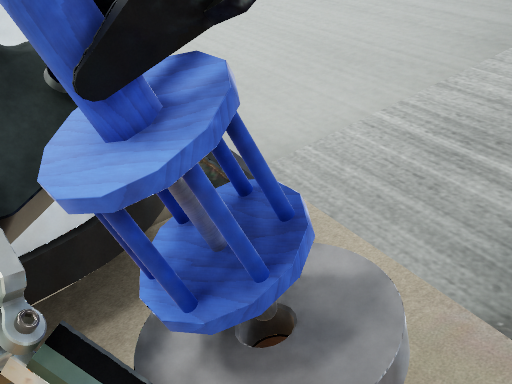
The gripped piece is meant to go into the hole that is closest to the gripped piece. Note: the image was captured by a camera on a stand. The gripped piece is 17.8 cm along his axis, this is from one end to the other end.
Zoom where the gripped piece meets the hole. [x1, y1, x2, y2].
[180, 200, 360, 380]
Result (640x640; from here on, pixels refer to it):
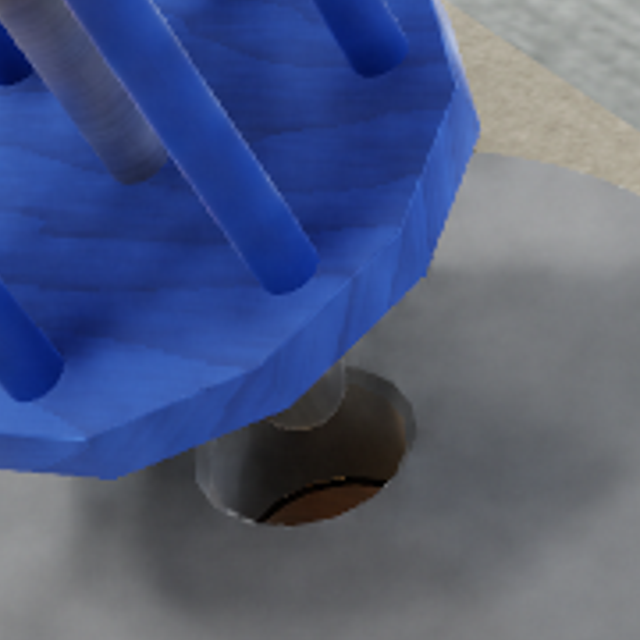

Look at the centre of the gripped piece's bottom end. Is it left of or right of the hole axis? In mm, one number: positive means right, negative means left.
2

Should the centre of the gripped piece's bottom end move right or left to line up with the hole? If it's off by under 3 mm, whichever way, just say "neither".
neither

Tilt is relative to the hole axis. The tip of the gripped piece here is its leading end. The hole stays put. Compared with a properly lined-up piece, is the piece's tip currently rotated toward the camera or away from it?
The tip is rotated 7° away from the camera.

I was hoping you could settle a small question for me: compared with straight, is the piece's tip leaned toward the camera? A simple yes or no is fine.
No

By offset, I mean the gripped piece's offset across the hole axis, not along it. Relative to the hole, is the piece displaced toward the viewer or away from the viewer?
Away from the viewer

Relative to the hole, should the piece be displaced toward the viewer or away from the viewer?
Toward the viewer

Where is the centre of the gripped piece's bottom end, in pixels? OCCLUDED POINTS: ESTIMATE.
[317, 408]

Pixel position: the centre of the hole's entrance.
[304, 444]

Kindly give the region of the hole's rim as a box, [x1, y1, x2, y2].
[202, 373, 408, 521]

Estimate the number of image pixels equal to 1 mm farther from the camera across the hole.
8.1

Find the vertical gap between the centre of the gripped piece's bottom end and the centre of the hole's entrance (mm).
3 mm

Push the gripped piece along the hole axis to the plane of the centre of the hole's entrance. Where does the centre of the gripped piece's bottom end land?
[323, 432]

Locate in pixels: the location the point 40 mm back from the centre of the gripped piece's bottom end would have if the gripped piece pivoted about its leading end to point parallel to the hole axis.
[203, 3]
